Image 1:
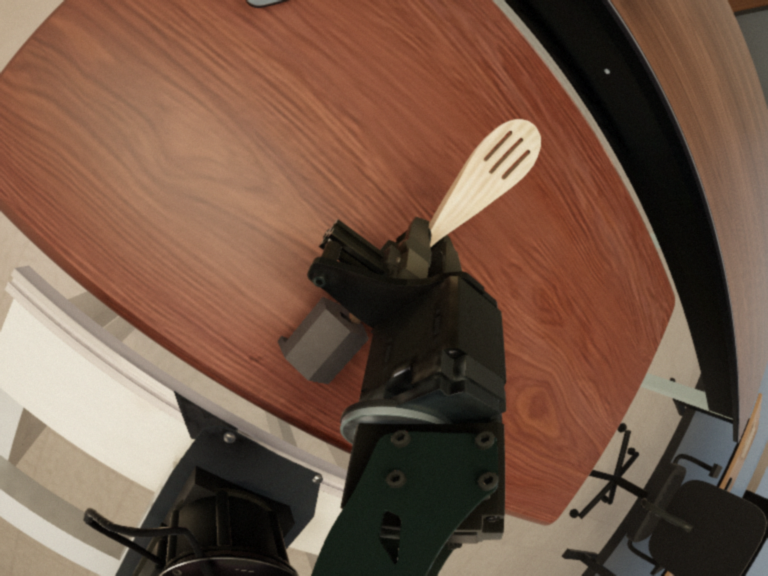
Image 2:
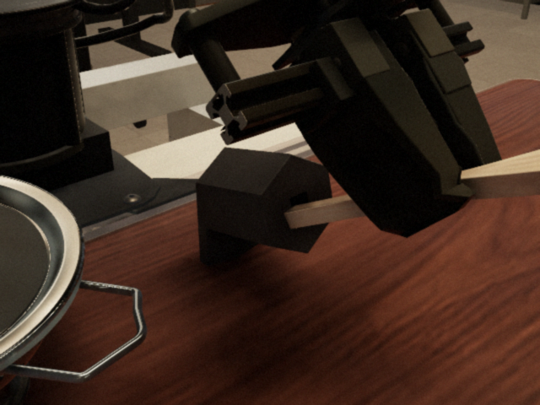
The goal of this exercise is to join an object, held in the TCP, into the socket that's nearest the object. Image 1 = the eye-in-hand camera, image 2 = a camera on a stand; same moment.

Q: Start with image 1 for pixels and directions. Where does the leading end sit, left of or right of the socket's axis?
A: Right
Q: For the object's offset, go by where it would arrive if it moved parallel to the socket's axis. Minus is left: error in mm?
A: 4 mm
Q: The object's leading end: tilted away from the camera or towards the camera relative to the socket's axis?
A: Away
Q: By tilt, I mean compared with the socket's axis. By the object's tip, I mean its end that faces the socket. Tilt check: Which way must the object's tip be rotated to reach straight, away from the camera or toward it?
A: The tip must be rotated 16.4° toward the camera.
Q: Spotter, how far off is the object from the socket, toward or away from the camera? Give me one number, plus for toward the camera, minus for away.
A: -4 mm
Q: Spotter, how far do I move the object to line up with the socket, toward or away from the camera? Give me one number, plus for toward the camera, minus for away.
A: +4 mm
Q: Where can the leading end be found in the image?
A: (353, 319)
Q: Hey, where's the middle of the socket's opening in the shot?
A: (345, 317)
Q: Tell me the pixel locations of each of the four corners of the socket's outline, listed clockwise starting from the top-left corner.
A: (339, 311), (349, 318), (351, 323), (341, 316)
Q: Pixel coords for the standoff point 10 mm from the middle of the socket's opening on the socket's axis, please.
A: (356, 304)
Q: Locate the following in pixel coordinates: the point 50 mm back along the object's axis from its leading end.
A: (409, 258)
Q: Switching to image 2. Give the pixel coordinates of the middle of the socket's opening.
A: (300, 205)
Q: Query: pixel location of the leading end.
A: (291, 217)
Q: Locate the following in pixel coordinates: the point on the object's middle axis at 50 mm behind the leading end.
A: (412, 192)
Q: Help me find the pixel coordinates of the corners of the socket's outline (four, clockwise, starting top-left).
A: (289, 198), (306, 191), (310, 211), (293, 219)
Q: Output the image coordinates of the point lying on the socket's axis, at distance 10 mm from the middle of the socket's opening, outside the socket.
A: (320, 209)
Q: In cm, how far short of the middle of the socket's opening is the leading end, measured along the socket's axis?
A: 0.1 cm
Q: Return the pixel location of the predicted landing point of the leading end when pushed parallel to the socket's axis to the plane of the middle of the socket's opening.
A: (289, 217)
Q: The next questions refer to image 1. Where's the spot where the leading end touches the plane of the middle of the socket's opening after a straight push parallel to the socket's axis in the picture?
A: (352, 320)
